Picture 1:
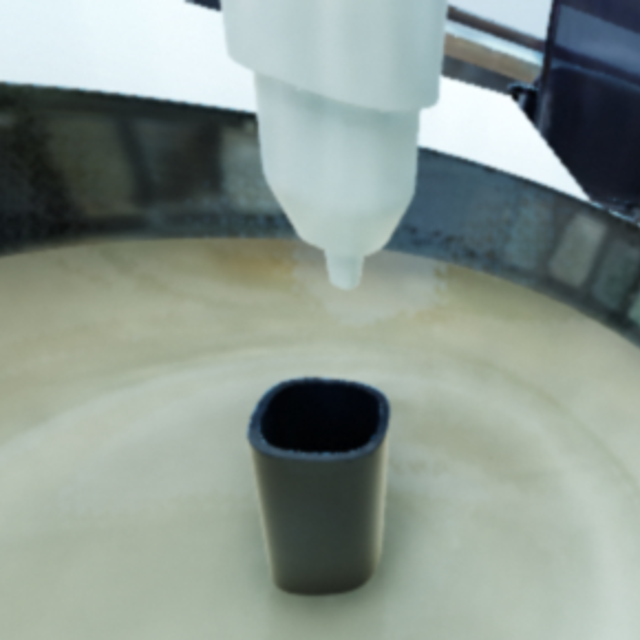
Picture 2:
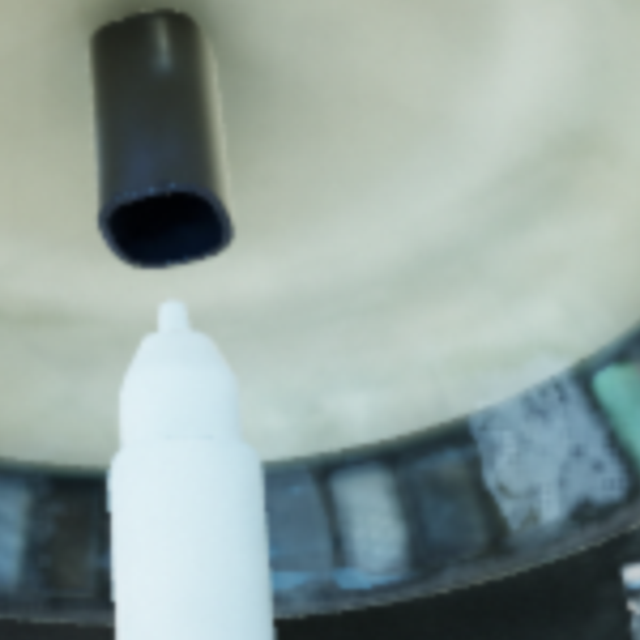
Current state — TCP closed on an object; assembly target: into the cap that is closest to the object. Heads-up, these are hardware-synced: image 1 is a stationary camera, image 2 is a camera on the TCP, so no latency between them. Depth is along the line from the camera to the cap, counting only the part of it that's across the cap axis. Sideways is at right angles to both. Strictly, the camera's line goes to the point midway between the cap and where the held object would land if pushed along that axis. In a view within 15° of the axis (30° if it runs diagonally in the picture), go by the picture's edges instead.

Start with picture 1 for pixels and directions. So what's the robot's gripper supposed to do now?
Shift the object 0.29 cm left and 0.63 cm towards the camera. Then guide it straight in.
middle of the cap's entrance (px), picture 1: (323, 416)
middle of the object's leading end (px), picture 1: (345, 286)
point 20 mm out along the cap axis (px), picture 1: (320, 297)
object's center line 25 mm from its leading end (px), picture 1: (343, 81)
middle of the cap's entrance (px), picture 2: (166, 228)
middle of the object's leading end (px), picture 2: (172, 304)
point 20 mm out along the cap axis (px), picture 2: (176, 346)
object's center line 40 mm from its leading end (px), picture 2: (191, 585)
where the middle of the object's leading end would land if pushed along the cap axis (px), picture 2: (163, 196)
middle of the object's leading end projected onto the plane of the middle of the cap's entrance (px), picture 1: (345, 388)
